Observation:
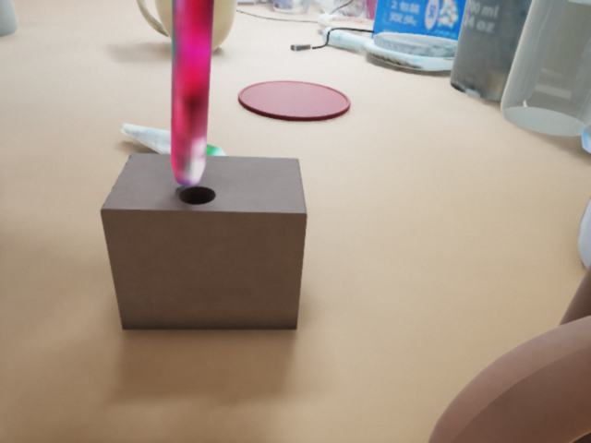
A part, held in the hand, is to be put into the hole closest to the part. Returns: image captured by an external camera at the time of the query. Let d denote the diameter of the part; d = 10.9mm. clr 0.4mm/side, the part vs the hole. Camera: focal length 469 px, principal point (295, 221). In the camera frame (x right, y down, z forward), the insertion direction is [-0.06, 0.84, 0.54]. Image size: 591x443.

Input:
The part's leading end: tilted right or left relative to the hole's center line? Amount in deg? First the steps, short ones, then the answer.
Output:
Leading end at (187, 179)
50 mm back along its center line: (192, 19)
If it were straight, that would be at (176, 17)
The difference has a component of 15.8 px right
At about 3.77 px/mm, that's 15.8 / 3.77 = 4.2 mm
Its tail end leans asin(4.2 / 50) = 5° that way, so its leading end points left
=> 5 degrees left

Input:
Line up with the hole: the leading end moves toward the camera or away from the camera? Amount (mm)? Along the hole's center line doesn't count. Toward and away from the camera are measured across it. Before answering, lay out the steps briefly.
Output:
Leading end at (187, 179), hole at (197, 195)
Gap along the axis ≈ 2.7 mm
Pushed straight in, it lands at (188, 186)
Its miss has a component of 8.8 px away from the camera
Scale that way ≈ 1.49 px/mm
Offset = 8.8 / 1.49 = 5.9 mm
=> 5.9 mm toward

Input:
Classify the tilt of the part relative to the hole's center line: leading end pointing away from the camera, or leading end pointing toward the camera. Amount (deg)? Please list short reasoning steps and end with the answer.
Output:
If it were straight, the part would be seen about 62° from end-on
It's seen about 60° from end-on
Its tail end leans 62 - 60 = 2° toward the camera, so its leading end points away from the camera
=> 2 degrees away

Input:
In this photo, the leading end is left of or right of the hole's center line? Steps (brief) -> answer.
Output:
Leading end at (187, 179), hole at (197, 195)
Gap along the axis ≈ 2.7 mm
Pushed straight in, it lands at (188, 186)
Its miss has a component of 8.7 px left
Scale that way ≈ 3.11 px/mm
Offset = 8.7 / 3.11 = 2.8 mm
=> Left

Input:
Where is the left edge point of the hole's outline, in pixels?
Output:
(178, 196)

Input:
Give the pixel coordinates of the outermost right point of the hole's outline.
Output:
(215, 194)

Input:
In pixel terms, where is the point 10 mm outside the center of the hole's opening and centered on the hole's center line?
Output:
(195, 167)

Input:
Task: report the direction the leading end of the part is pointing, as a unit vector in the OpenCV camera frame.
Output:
[-0.15, 0.82, 0.55]
